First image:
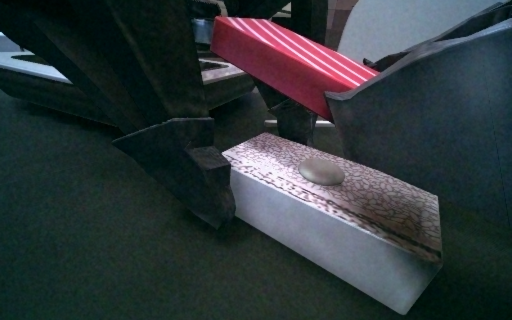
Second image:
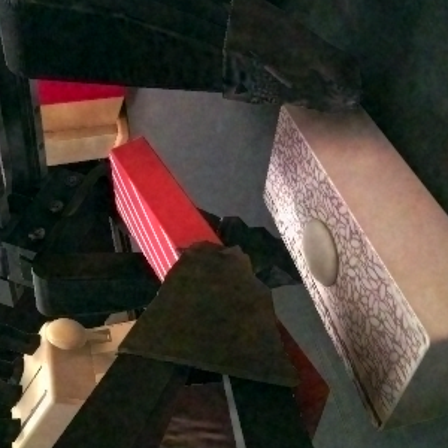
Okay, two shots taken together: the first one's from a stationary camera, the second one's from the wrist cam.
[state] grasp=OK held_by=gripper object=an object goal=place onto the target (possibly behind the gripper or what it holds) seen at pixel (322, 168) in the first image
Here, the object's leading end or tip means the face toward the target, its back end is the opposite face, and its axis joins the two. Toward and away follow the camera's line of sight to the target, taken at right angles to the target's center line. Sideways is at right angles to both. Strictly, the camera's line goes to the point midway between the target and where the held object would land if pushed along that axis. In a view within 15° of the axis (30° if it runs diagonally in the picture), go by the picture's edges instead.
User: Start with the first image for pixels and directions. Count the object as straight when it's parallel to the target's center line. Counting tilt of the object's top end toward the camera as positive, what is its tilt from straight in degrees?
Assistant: 8°

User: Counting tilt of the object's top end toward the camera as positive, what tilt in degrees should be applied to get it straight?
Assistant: -8°

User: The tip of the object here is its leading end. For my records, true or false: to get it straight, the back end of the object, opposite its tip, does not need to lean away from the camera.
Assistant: False

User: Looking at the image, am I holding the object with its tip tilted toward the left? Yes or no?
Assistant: Yes

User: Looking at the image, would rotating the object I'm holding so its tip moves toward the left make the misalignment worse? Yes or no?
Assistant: Yes

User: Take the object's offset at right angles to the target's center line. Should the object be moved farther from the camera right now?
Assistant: Yes

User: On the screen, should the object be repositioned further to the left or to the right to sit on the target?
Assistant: It should be repositioned further to the right.

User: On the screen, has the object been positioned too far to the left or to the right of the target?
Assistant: It has been positioned too far to the left.
